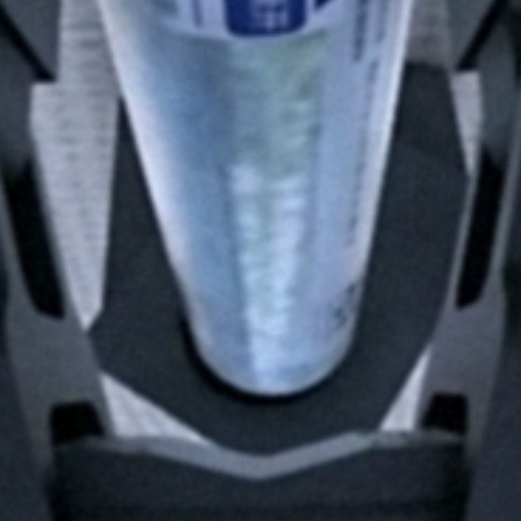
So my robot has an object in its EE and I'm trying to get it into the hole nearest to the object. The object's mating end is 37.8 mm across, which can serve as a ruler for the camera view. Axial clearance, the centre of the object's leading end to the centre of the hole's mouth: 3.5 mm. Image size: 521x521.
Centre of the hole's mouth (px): [263, 319]
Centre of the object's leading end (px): [272, 317]
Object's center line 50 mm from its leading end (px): [268, 232]
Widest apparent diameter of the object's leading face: 163 px
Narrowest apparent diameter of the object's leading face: 152 px
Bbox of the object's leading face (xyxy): [191, 242, 354, 395]
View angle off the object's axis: 18°
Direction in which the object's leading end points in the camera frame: [0.03, 0.53, 0.85]
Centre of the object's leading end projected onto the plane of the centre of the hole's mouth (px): [272, 319]
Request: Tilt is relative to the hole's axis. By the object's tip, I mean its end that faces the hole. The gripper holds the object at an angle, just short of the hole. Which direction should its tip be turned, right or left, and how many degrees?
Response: Left, 2 degrees
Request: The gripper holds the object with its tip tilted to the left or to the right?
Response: The tip is tilted to the right.
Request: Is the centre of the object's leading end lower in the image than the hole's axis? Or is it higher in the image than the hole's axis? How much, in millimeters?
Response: Higher, 0.1 mm
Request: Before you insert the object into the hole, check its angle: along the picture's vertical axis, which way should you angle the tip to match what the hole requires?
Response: Up
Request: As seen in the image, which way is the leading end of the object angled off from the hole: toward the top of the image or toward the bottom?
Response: bottom
